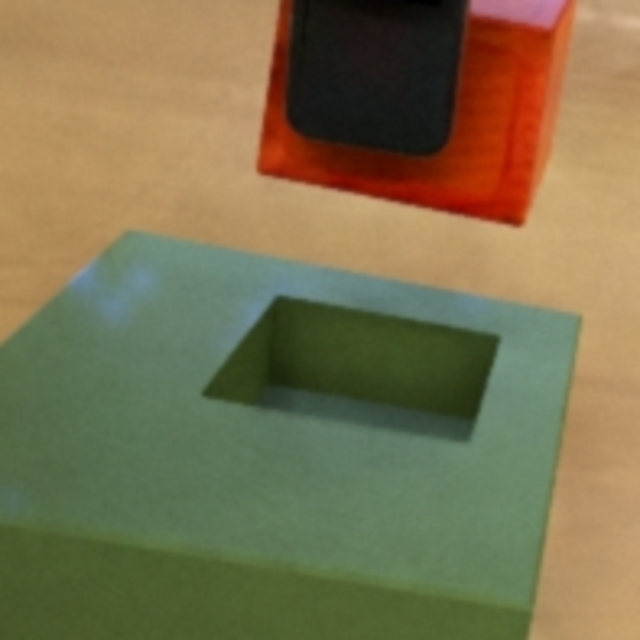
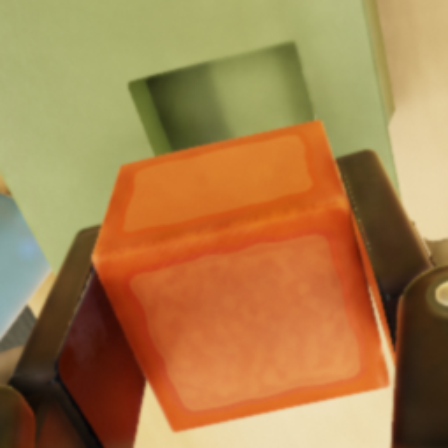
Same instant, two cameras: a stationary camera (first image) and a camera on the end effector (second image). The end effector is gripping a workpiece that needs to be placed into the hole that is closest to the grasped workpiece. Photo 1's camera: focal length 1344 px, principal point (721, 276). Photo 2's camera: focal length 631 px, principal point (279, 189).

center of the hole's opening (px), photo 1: (364, 363)
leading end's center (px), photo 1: (416, 165)
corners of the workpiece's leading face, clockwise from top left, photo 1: (254, 175), (323, 109), (550, 157), (523, 230)
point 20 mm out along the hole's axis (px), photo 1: (379, 249)
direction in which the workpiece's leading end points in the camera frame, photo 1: [-0.22, 0.91, 0.35]
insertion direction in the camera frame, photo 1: [-0.22, 0.91, 0.36]
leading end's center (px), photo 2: (246, 226)
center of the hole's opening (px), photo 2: (235, 138)
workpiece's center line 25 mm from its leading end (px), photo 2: (250, 312)
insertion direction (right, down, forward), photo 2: [-0.06, -0.48, 0.87]
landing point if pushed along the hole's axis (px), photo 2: (245, 149)
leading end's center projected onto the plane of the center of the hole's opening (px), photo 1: (387, 363)

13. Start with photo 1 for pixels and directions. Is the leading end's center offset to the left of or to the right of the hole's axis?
right

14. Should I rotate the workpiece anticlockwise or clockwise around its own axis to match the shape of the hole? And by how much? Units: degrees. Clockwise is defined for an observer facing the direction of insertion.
anticlockwise, 1 deg

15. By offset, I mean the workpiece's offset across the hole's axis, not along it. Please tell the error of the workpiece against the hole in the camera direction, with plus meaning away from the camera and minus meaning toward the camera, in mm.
+0.9 mm

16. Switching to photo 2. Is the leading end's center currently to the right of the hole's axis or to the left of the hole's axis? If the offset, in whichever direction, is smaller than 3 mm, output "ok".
ok
